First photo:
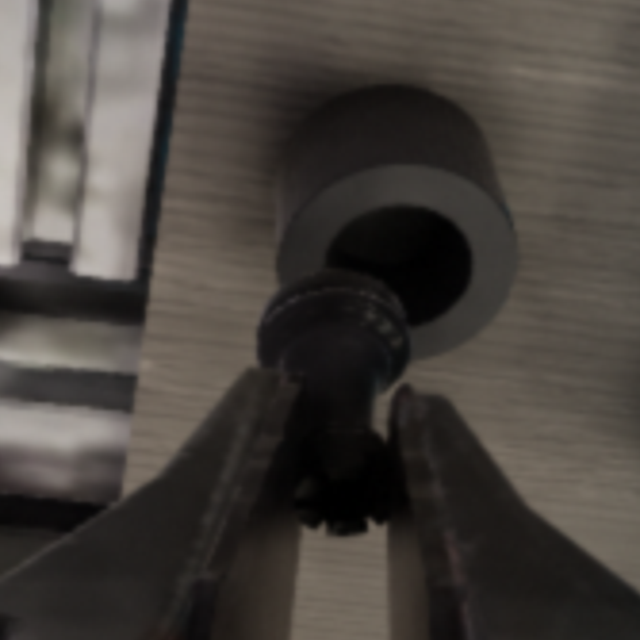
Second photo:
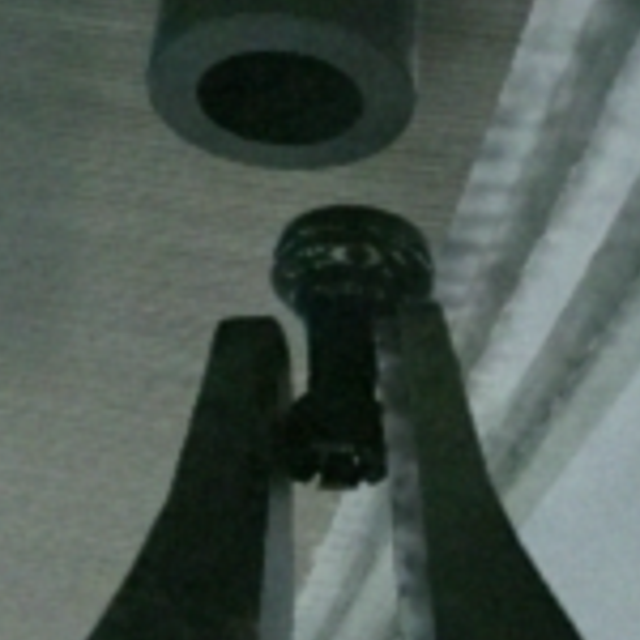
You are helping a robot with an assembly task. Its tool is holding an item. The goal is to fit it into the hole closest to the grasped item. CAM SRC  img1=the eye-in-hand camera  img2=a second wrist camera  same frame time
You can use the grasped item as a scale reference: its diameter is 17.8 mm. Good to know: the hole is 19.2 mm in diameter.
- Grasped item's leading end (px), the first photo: [331, 324]
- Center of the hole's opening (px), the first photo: [397, 269]
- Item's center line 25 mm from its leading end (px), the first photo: [344, 485]
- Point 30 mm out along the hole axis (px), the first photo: [421, 417]
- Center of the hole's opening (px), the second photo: [279, 100]
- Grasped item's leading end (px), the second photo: [354, 248]
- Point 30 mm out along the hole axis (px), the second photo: [254, 335]
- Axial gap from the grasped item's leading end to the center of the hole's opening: 17.1 mm
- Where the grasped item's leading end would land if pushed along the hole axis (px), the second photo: [363, 119]
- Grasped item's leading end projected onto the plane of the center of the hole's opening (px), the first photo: [325, 246]

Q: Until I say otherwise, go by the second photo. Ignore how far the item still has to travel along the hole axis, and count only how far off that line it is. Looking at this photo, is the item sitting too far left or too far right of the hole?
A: It's sitting too far right.

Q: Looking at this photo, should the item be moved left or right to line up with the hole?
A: It should be moved left.

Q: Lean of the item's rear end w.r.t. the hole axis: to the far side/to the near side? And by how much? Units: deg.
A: Near side, 6 deg

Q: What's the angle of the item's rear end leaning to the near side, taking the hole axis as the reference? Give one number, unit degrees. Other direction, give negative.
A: 6

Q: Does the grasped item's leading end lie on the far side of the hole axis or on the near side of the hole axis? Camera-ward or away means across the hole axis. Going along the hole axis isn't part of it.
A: Far side

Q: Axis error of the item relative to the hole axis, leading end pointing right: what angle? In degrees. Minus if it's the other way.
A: 1

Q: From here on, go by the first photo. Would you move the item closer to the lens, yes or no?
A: No

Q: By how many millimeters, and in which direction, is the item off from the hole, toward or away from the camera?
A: 4.7 mm toward the camera
